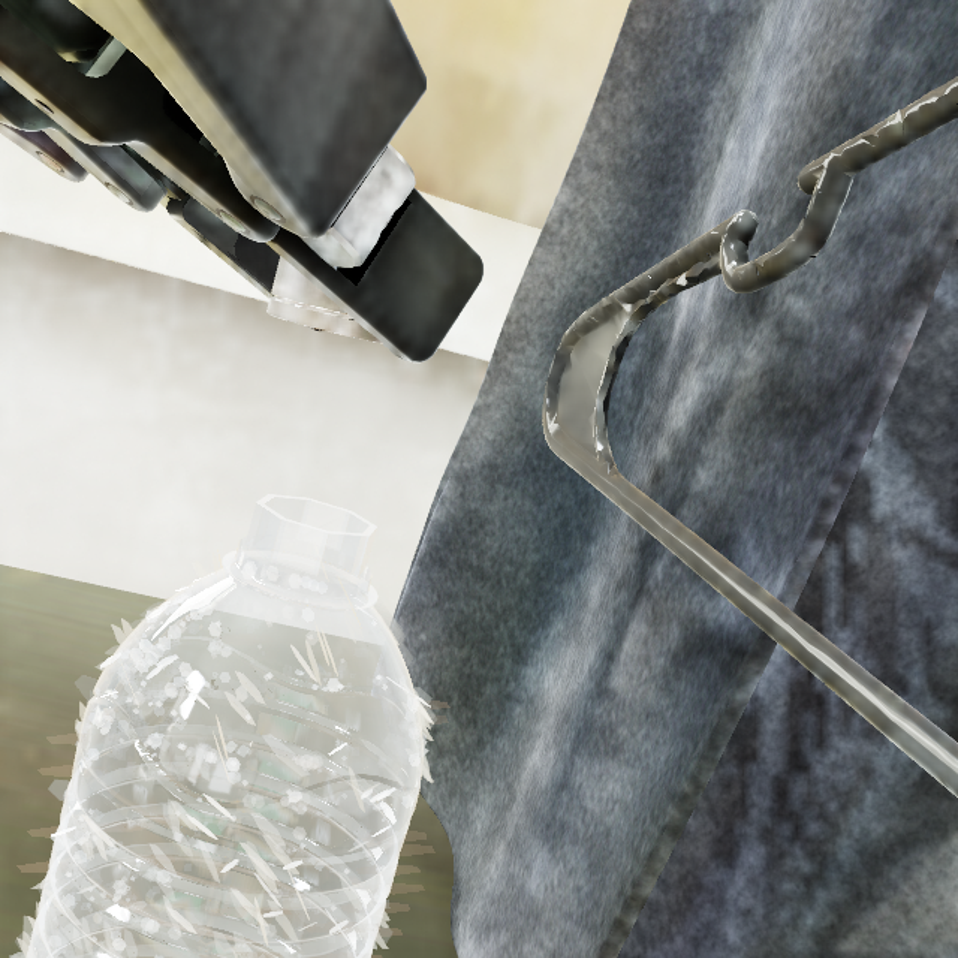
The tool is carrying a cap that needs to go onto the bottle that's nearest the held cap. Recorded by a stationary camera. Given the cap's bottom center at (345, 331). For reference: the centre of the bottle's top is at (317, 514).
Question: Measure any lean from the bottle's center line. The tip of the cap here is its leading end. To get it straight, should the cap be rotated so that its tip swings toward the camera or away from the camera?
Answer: Away from the camera
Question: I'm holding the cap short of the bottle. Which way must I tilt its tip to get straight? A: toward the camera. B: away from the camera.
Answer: B
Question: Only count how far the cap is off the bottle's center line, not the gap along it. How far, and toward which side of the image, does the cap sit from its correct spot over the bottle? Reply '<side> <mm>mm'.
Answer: left 4mm
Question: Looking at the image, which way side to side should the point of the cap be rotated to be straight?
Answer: Left
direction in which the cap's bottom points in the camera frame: [-0.23, 0.96, 0.14]
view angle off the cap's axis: 87 degrees
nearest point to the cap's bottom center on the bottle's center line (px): (365, 335)
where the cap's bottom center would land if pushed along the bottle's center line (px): (297, 513)
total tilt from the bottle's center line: 4 degrees
